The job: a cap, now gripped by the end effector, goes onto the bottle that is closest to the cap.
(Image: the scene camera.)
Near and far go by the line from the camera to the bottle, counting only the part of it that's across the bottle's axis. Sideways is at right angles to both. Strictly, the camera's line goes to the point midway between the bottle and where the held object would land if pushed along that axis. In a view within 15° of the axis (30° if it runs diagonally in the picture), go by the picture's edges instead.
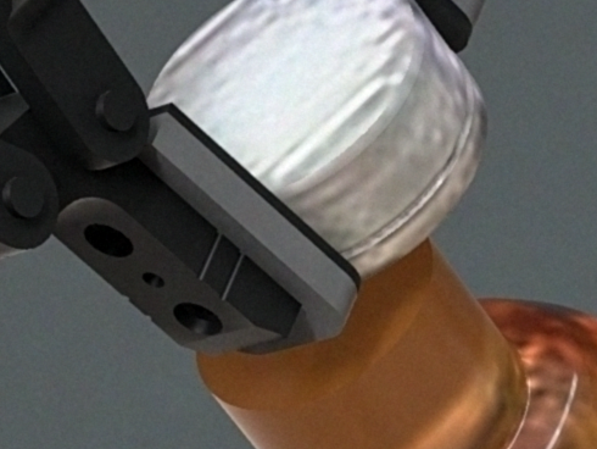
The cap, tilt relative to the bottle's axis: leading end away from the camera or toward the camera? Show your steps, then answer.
If it were straight, the cap would be seen about 53° from end-on
It's seen about 52° from end-on
Its top leans 53 - 52 = 1° toward the camera, so its leading end points away from the camera
Answer: Away
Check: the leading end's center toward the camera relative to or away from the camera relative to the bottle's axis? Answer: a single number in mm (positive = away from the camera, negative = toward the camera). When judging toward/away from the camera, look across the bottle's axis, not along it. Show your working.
Leading end at (343, 174), bottle at (313, 305)
Gap along the axis ≈ 8.7 mm
Pushed straight on, it lands at (375, 219)
Its miss has a component of 33.0 px away from the camera
Scale that way ≈ 4.82 px/mm
Offset = 33.0 / 4.82 = 6.8 mm
Answer: 6.8
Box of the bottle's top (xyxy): [195, 201, 433, 411]
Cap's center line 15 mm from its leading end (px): (289, 97)
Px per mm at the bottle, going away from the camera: 4.9
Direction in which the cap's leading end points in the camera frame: [0.46, 0.63, 0.62]
